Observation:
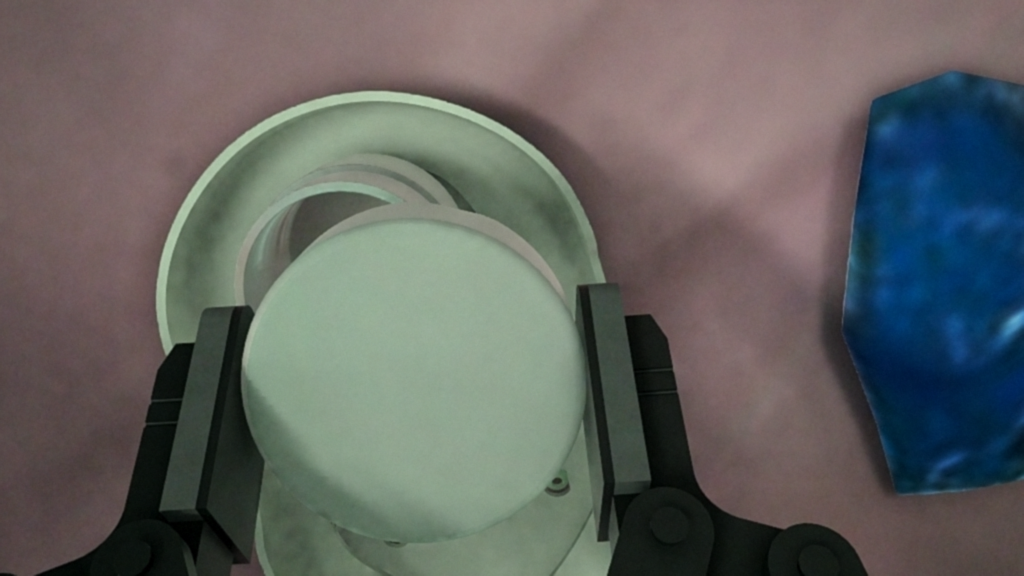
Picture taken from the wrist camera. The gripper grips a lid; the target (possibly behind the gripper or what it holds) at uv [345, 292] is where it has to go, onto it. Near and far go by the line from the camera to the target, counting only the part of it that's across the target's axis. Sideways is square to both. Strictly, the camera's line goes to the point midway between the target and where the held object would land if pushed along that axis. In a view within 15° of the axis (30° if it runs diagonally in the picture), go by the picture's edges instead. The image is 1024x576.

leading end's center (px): (423, 353)
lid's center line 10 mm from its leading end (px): (418, 372)
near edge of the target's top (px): (389, 190)
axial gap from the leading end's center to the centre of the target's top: 23.0 mm
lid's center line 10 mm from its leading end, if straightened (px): (418, 372)
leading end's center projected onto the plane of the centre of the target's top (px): (431, 318)

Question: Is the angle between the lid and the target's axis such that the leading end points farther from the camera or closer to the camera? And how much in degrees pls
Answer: 0.2° closer

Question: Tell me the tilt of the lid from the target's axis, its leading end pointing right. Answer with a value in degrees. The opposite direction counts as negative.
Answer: -0.5
